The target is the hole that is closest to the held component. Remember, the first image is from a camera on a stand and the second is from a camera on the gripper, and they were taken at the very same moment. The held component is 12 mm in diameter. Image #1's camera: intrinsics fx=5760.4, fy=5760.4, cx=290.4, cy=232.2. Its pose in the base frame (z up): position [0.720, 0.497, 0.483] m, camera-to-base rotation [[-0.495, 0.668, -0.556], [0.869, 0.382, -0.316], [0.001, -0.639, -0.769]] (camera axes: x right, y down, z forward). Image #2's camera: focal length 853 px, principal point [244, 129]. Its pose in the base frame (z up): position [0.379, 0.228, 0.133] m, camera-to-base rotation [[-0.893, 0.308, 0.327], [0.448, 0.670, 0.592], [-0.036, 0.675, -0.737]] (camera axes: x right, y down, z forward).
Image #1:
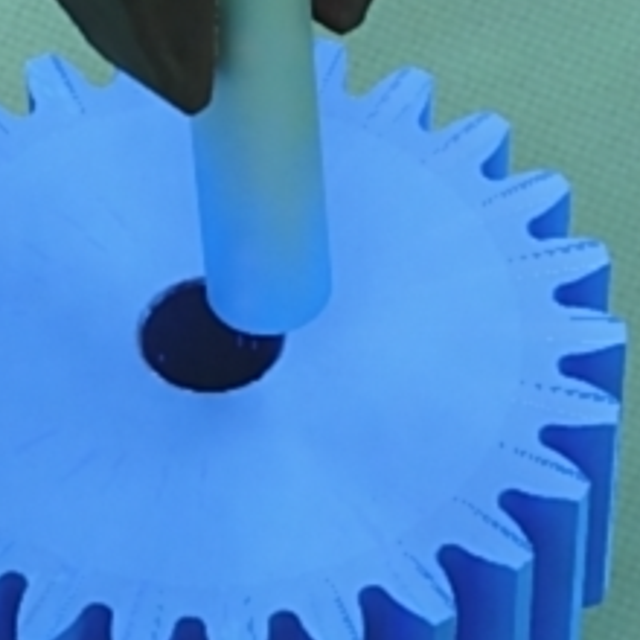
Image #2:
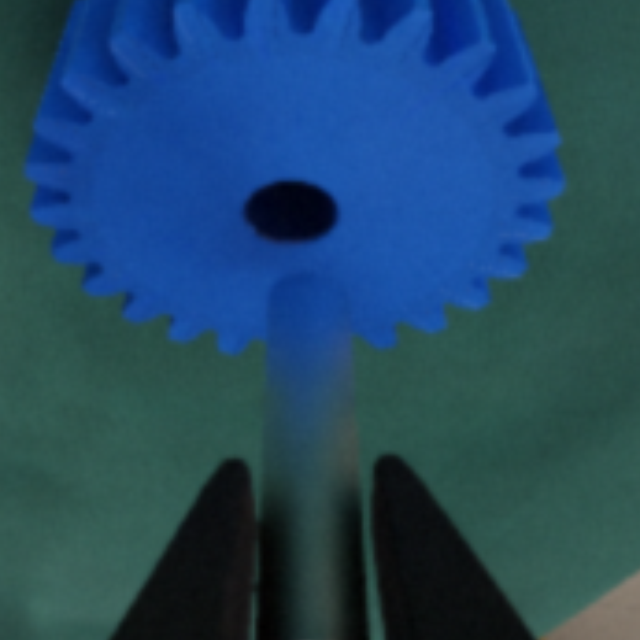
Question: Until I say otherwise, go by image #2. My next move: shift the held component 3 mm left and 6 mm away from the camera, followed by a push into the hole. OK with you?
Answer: Not yet. That move goes the wrong way. Tilt the held component's rear end 5 deg away from the camera, pivoting on its leading end. Move the held component 3 mm left and 6 mm towards the camera. Then guide it straight in.
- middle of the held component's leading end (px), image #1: [270, 291]
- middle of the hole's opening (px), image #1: [210, 334]
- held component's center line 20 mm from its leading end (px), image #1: [257, 145]
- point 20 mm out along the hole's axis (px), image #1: [208, 202]
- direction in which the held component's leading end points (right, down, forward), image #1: [0.06, 0.68, 0.73]
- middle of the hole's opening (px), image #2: [290, 214]
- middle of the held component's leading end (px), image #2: [308, 297]
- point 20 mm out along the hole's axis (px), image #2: [290, 324]
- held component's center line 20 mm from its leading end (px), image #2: [309, 415]
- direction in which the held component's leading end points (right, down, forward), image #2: [0.05, -0.61, 0.79]
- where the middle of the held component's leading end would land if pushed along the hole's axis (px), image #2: [307, 240]
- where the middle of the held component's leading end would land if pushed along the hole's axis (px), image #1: [270, 362]

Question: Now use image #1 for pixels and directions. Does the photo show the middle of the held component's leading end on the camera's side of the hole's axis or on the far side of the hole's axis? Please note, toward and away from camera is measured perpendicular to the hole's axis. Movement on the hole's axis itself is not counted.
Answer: camera's side

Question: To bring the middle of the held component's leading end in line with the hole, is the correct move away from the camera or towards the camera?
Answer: away
